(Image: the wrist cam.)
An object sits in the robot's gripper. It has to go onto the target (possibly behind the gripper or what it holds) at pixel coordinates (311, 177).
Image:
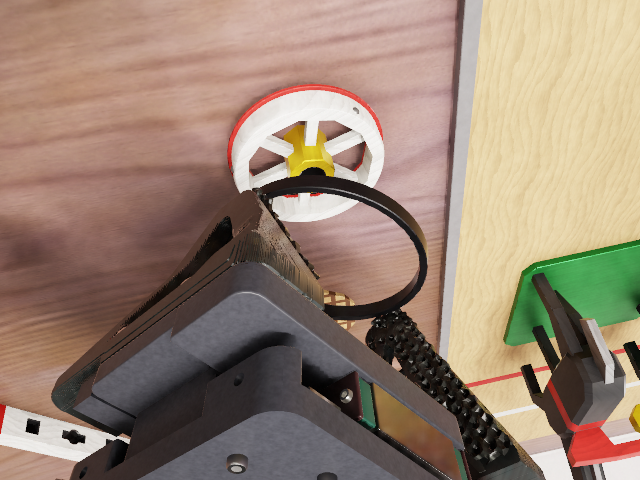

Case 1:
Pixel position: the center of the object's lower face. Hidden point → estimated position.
(327, 250)
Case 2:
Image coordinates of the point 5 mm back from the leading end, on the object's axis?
(325, 260)
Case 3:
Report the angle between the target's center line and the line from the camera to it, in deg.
44
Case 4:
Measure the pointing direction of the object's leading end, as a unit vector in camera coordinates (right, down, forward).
[0.17, -0.73, 0.66]
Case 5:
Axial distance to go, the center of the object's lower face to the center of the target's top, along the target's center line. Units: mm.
44.8 mm
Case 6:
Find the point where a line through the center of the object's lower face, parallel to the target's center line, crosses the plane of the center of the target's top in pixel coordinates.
(308, 168)
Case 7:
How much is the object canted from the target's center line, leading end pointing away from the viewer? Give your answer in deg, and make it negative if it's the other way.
+5
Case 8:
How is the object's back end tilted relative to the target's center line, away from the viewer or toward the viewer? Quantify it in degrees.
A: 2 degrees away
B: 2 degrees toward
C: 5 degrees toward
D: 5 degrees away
C
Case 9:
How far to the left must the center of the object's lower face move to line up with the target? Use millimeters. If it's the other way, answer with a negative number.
-0.6
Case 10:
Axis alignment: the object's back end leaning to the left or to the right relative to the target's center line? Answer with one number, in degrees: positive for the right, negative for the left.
-19
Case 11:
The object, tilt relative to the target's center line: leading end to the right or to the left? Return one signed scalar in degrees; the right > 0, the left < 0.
+19
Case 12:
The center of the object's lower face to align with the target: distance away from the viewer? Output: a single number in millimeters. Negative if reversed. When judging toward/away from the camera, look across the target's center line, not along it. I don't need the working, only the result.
+5.5
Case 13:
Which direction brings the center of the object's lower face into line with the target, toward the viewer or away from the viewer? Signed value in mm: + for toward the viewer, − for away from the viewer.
-5.5
